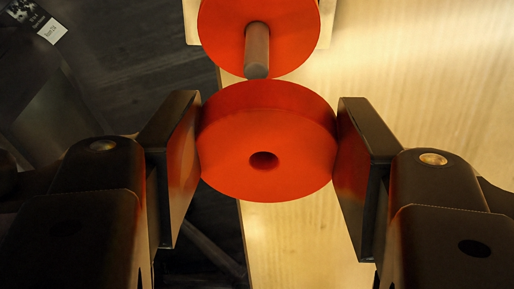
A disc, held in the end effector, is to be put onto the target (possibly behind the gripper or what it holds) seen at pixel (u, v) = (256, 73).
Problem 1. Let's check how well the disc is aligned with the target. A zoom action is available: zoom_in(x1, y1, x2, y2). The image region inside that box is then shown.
zoom_in(160, 10, 380, 230)
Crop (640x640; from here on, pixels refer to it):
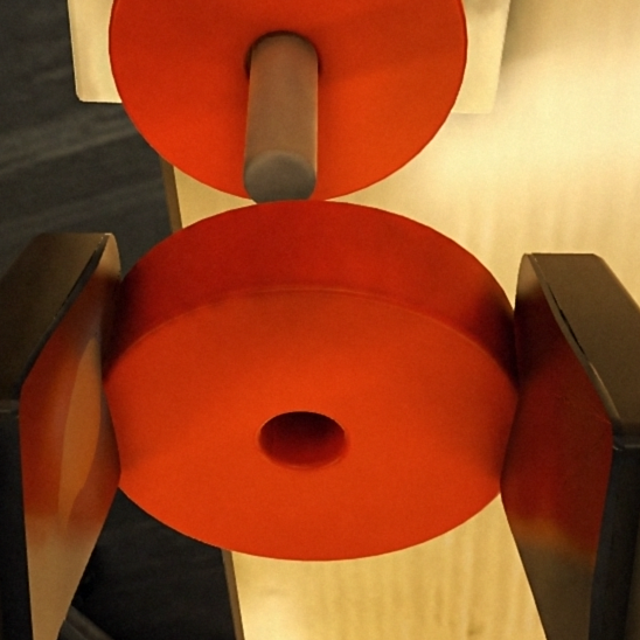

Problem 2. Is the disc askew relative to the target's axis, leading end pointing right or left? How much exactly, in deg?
1° right

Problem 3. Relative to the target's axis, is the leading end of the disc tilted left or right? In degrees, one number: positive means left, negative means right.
-1

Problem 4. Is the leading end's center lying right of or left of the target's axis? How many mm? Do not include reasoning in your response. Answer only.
3.1 mm right

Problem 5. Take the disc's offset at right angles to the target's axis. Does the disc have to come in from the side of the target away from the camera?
Yes

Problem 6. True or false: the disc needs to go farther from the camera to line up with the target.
False

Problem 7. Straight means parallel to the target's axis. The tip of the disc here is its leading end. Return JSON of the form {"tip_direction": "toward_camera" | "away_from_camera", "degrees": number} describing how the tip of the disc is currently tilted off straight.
{"tip_direction": "toward_camera", "degrees": 6}
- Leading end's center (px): x=310, y=352
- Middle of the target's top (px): x=279, y=183
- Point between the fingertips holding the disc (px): x=310, y=354
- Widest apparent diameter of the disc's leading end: 416 px
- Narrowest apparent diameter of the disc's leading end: 280 px
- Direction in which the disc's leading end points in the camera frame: [0.04, -0.76, 0.65]
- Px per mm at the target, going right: 10.9
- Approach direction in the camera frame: [0.02, -0.69, 0.72]
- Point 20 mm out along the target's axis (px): x=274, y=326
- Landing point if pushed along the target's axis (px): x=311, y=258
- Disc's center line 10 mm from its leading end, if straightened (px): x=310, y=433
